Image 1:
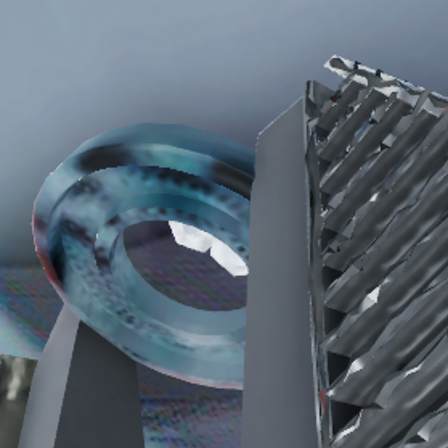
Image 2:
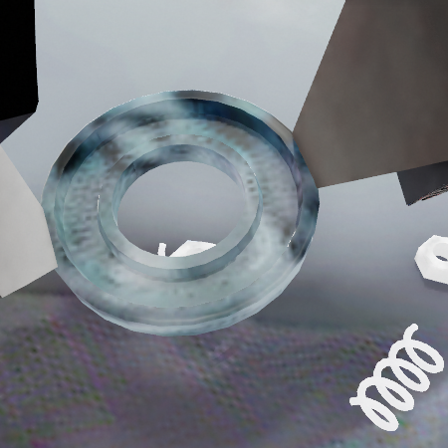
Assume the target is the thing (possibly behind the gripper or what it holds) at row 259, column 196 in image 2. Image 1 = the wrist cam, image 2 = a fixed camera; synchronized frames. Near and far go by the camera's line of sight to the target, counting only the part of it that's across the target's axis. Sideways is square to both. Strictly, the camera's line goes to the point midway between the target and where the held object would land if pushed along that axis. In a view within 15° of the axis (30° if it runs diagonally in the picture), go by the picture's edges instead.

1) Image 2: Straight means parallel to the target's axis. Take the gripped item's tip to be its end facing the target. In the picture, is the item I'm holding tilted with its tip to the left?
No
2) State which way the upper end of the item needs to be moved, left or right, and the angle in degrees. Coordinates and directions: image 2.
Right, 6 degrees
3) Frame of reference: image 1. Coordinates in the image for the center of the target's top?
(237, 252)
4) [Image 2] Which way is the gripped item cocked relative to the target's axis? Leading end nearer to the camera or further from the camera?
further
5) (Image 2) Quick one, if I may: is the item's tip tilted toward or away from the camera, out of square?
Away
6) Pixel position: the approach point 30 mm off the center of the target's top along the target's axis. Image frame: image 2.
(199, 130)
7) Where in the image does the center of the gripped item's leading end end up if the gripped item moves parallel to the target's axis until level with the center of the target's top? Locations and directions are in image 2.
(181, 240)
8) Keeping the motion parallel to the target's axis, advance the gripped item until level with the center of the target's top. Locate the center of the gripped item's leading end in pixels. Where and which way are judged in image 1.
(209, 234)
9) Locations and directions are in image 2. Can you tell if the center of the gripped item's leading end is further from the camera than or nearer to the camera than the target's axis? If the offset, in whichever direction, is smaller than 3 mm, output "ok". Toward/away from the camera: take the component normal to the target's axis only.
further
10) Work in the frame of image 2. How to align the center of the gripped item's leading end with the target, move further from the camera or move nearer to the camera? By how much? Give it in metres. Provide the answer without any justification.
0.004 m nearer
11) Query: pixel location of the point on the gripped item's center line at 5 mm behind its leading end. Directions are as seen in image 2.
(178, 198)
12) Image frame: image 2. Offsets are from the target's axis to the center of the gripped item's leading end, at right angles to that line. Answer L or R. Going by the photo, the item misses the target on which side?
L
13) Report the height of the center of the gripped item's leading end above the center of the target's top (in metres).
0.007
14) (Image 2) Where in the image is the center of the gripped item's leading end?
(181, 213)
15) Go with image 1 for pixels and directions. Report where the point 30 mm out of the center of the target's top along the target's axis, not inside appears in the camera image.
(164, 377)
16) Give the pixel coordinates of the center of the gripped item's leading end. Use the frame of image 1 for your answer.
(193, 258)
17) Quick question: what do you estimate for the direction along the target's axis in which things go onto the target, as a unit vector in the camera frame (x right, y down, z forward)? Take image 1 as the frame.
[0.36, -0.49, 0.80]
